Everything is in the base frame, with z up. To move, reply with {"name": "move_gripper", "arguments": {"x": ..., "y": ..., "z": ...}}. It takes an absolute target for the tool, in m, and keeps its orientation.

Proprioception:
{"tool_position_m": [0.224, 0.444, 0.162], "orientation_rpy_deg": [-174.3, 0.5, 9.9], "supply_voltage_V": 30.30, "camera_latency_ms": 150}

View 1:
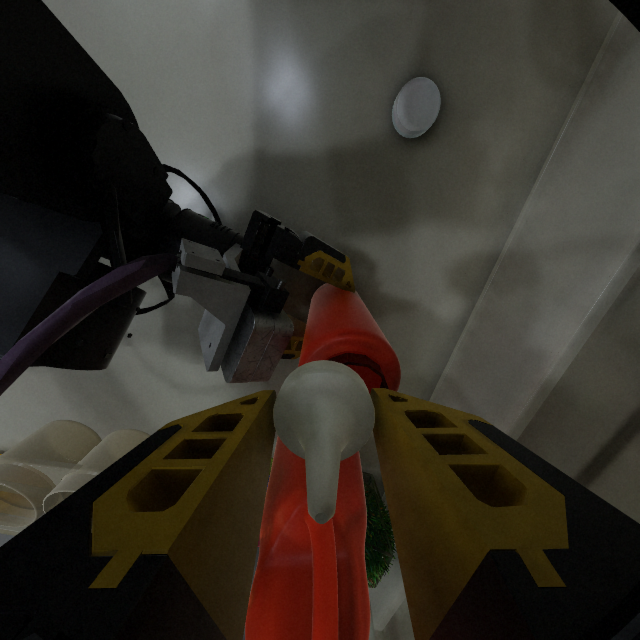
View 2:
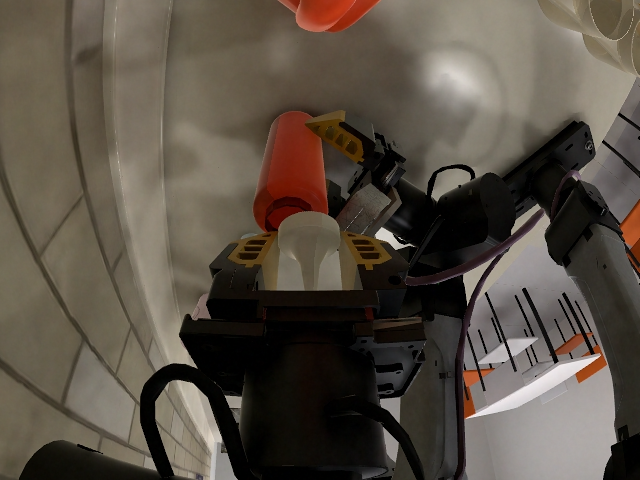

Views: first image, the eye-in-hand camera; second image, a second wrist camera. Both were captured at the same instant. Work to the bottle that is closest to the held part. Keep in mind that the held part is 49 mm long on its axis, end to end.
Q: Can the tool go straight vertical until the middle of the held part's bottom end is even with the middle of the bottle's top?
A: {"name": "move_gripper", "arguments": {"x": 0.224, "y": 0.444, "z": 0.157}}
